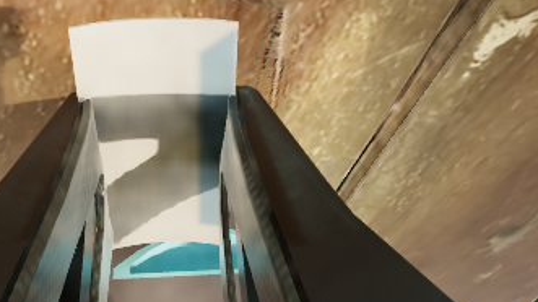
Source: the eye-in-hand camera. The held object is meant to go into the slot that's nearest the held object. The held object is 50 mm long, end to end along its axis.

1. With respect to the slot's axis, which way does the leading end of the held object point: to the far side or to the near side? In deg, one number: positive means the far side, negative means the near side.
-3.3
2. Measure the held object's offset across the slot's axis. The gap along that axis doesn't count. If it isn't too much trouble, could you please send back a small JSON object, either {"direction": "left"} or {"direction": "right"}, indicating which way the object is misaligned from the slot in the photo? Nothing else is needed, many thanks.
{"direction": "left"}
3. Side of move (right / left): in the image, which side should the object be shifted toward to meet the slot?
Right
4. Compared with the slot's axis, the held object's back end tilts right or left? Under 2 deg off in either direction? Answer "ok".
ok
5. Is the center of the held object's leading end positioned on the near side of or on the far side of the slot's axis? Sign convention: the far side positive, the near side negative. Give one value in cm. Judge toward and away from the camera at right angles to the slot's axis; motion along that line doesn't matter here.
-0.07
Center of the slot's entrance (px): x=207, y=250
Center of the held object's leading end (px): x=163, y=244
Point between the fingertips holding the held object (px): x=158, y=125
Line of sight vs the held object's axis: 32.5 deg
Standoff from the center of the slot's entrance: 0.32 cm
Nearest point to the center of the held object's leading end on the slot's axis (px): x=208, y=240
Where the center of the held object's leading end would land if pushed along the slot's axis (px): x=164, y=254
